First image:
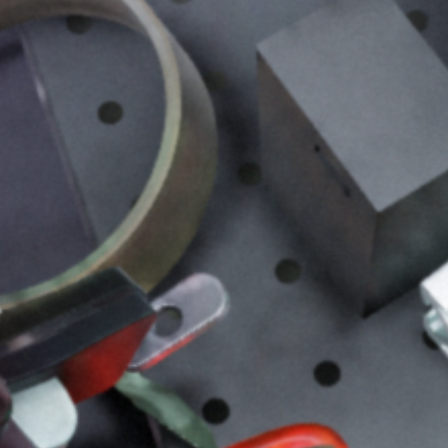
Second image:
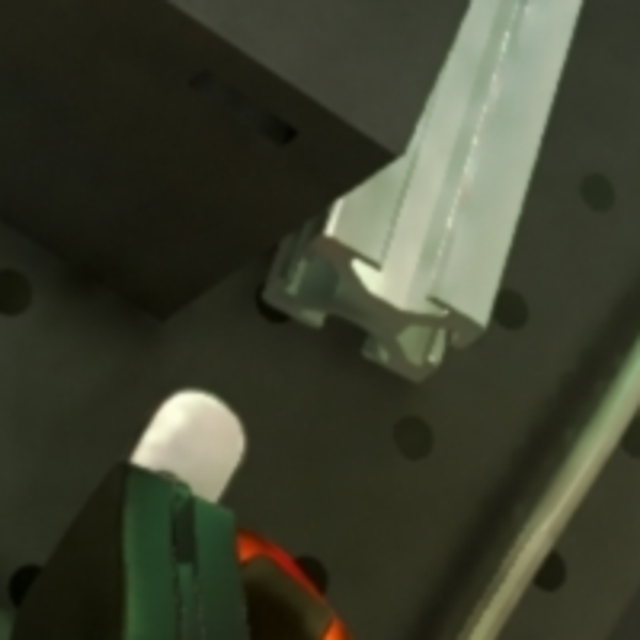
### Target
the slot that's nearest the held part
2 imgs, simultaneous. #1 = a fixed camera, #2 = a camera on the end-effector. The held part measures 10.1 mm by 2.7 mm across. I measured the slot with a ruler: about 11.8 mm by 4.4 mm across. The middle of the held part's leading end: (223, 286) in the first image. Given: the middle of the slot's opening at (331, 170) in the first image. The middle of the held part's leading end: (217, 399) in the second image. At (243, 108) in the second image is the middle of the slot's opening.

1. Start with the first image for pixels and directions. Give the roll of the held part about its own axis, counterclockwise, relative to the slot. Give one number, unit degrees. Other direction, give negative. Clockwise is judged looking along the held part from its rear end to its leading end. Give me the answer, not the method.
5
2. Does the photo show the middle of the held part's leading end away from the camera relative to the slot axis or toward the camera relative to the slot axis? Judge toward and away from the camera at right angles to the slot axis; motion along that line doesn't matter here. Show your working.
The first image: leading end at (223, 286), slot at (331, 170)
The second image: leading end at (217, 399), slot at (243, 108)
Let g be the gap along the axis, d the offset away from the first image's camera, and s the offset downward in the first image
s ≈ 8.0 mm
In the first image it looks 27.7 mm out along the axis: 0.96 g + 0.26 d = 27.7
In the second image it looks 9.8 mm across the axis (right is positive): -0.55 d + 0.84 s = 9.8
Solving: g = 30.4 mm, d = -5.6 mm
Final answer: toward
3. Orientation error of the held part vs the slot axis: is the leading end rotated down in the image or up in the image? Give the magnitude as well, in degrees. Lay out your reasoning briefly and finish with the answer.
Leading end at (223, 286)
10 mm back along its center line: (176, 316)
If it were straight, that would be at (176, 315)
The difference has a component of 1.4 px down in the image
At about 5.53 px/mm, that's 1.4 / 5.53 = 0.3 mm
Its rear end leans asin(0.3 / 10) = 2° that way, so its leading end points up in the image
Final answer: up, 2°
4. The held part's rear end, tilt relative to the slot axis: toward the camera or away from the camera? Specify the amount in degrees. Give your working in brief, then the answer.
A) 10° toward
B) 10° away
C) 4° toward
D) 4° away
If it were straight, the held part would be seen about 81° from end-on
It's seen about 91° from end-on
Its rear end leans 91 - 81 = 10° away from the camera, so its leading end points toward the camera
Final answer: B
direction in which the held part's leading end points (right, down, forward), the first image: [0.84, -0.54, 0.06]
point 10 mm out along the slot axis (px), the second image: (205, 186)
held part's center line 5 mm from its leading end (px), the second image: (192, 444)
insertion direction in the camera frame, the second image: [0.37, -0.82, 0.45]
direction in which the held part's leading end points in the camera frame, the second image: [0.47, -0.83, 0.30]
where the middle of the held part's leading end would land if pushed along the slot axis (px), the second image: (331, 150)
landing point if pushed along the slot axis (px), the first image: (360, 203)
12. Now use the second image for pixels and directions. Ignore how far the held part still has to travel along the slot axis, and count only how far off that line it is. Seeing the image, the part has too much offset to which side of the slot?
The right
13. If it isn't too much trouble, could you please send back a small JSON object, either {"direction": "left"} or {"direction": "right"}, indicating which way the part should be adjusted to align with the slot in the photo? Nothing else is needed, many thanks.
{"direction": "left"}
